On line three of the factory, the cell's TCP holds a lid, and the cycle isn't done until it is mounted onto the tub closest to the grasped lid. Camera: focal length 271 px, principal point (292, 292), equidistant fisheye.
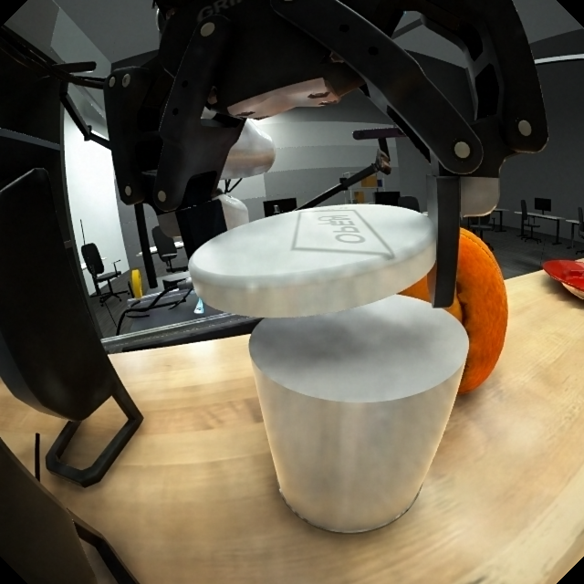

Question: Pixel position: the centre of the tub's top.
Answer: (358, 327)

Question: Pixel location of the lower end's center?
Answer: (312, 252)

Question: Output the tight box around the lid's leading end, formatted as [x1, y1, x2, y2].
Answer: [195, 223, 436, 318]

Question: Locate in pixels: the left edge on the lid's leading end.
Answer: (205, 268)

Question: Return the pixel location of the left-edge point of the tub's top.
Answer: (251, 330)

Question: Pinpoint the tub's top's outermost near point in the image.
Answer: (371, 403)

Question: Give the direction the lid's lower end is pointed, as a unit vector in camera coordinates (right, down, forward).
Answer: [0.18, 0.88, 0.43]

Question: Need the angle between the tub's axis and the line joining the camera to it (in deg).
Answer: 63

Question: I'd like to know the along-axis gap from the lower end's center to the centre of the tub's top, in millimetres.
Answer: 25

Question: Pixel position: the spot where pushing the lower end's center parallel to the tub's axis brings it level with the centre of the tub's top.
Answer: (317, 320)

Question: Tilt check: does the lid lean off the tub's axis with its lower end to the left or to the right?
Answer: right

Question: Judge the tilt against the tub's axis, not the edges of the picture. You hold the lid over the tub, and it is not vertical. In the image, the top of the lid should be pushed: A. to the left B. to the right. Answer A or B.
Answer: B

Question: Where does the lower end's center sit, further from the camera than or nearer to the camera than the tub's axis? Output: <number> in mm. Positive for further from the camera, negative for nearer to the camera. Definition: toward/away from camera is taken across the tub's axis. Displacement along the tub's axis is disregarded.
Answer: +7

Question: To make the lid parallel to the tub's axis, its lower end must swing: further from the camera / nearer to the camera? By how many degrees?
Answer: 8° nearer

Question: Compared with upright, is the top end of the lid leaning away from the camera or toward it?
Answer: toward

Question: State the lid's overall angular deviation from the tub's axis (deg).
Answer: 9
